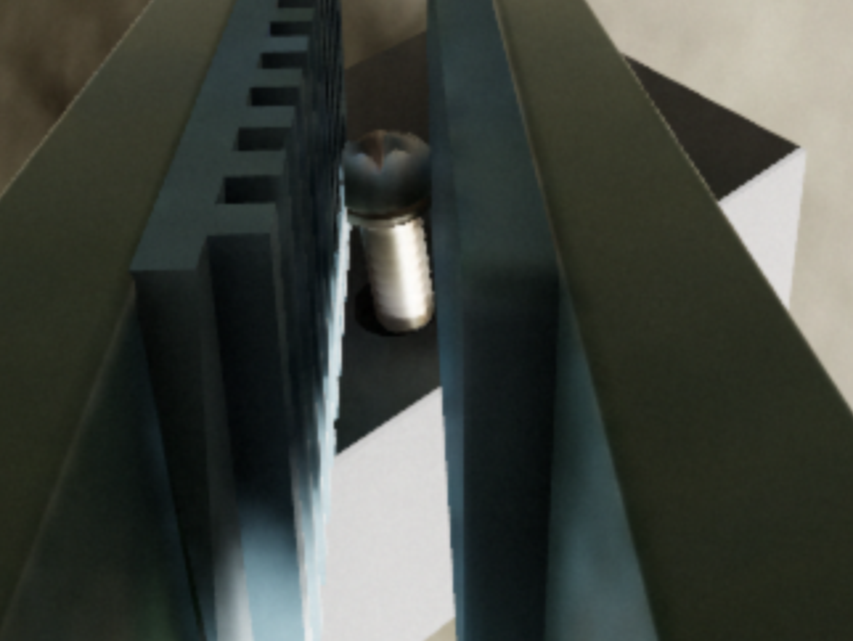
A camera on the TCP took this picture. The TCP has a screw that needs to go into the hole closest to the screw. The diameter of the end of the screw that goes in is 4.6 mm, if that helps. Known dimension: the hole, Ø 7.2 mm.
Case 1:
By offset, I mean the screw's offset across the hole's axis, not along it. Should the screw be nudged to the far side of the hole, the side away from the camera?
Yes

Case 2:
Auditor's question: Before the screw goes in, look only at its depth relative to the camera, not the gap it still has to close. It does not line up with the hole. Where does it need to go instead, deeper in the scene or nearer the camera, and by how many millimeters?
Deeper in the scene, 2 mm

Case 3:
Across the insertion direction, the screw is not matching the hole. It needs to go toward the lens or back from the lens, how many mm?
Back from the lens, 2 mm.
